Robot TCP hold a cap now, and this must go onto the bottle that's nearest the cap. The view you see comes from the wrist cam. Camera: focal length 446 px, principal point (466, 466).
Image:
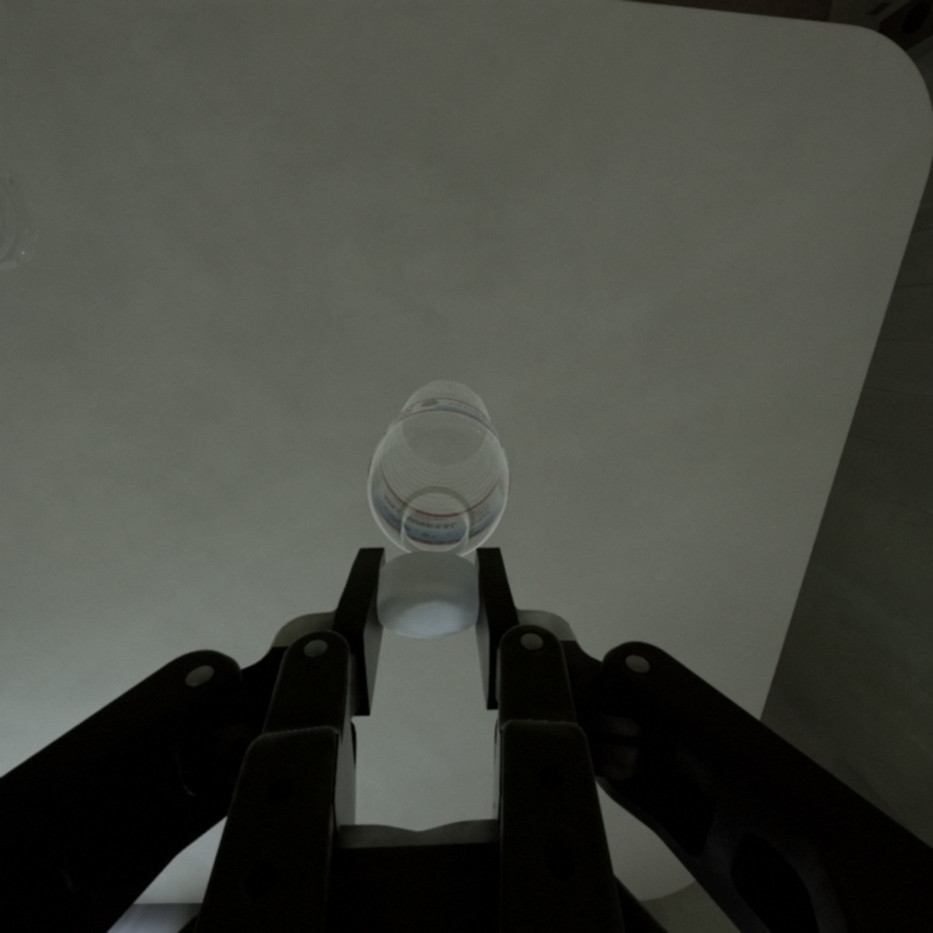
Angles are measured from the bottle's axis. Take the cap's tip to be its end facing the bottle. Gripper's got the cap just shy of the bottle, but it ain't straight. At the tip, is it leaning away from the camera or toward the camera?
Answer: Toward
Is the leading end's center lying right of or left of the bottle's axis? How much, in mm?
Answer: left, 0.6 mm
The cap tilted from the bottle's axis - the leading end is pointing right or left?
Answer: left
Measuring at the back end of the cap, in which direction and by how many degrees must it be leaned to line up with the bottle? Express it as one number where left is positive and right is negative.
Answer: +2.4°
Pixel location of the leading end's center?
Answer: (429, 578)
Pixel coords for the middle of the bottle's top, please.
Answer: (434, 537)
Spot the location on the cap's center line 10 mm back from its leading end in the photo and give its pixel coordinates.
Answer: (428, 612)
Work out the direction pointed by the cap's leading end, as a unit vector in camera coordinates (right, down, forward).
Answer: [-0.03, -0.72, 0.69]
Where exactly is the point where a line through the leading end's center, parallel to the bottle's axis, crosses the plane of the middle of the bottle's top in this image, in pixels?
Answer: (432, 537)
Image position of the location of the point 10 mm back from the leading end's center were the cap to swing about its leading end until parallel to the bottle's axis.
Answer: (428, 599)
